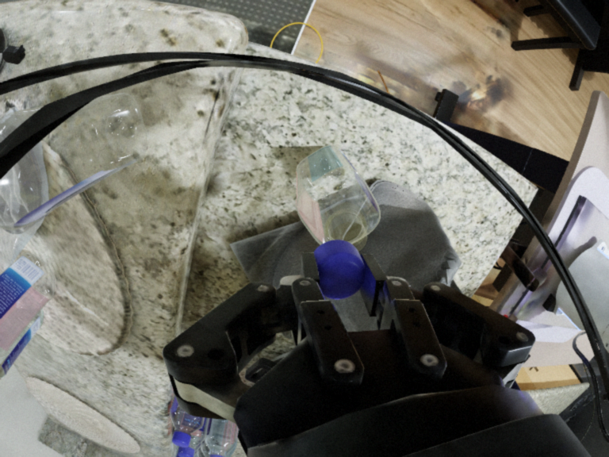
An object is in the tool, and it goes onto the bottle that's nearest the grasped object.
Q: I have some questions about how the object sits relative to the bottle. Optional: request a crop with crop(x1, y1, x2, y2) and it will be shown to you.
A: crop(260, 180, 390, 310)
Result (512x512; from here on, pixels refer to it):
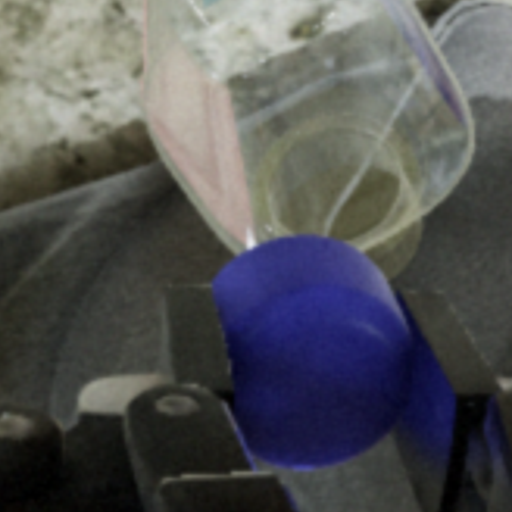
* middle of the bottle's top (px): (350, 231)
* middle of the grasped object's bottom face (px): (295, 325)
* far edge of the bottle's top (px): (365, 292)
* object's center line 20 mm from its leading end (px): (317, 394)
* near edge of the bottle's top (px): (334, 166)
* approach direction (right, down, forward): [-0.02, -0.44, 0.90]
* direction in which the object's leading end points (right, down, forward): [-0.06, -0.37, 0.93]
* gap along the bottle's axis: 22.7 mm
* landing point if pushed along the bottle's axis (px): (281, 253)

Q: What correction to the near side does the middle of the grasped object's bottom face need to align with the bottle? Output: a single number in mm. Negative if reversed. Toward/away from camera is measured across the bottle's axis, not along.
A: 0.6

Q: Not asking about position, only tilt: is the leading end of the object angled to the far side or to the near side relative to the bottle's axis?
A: far side

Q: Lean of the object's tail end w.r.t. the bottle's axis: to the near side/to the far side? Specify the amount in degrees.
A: near side, 3 degrees
